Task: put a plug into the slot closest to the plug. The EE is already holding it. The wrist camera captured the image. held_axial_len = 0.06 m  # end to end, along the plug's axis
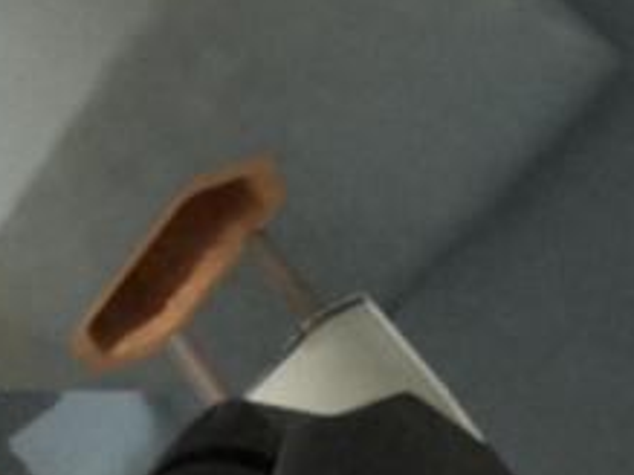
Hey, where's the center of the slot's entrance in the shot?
[175, 270]

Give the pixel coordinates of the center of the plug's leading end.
[209, 285]

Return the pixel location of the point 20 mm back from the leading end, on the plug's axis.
[288, 386]

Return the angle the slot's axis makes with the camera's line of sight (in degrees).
59°

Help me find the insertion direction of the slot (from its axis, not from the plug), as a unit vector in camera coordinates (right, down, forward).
[-0.49, -0.74, 0.46]

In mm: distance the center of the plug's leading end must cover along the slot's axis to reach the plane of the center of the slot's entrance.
8.6 mm

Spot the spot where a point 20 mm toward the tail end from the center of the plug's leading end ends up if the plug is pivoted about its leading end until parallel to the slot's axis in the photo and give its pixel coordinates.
[282, 388]

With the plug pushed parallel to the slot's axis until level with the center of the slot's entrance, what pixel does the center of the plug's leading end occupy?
[180, 243]

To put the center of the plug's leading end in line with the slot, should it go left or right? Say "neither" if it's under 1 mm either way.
Left

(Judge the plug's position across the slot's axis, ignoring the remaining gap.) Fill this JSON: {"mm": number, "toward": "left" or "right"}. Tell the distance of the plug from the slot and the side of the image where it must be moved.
{"mm": 2.9, "toward": "left"}

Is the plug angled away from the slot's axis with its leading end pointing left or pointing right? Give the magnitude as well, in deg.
Left, 2°

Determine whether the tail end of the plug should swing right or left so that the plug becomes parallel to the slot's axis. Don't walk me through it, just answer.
Left

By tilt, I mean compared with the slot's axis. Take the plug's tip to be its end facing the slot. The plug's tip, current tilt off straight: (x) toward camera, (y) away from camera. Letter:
x

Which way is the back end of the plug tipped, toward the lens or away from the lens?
Away from the lens

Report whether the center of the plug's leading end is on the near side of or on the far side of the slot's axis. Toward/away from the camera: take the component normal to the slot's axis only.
Near side

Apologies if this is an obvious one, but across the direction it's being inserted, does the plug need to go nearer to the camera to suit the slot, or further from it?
further
